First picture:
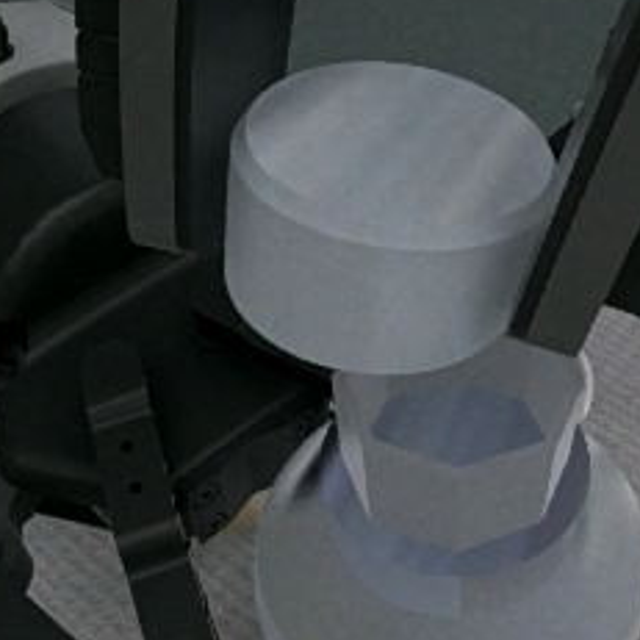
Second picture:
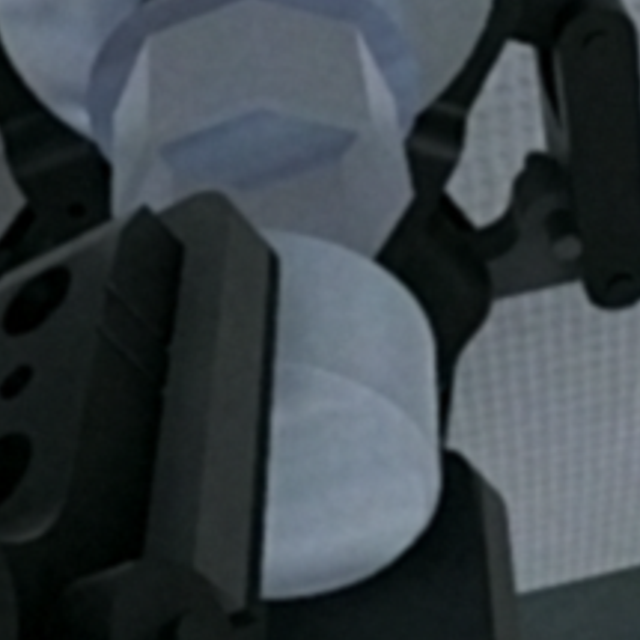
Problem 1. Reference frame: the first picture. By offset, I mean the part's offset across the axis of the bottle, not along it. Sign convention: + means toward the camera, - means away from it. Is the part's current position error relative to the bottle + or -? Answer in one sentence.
The error is -.
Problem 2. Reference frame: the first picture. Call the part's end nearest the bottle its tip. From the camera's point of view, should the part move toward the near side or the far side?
Toward the near side.
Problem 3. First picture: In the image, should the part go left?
No
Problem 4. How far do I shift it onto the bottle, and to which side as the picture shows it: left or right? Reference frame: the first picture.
8.8 mm to the right
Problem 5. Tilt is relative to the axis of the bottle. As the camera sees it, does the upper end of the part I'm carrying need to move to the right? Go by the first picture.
No
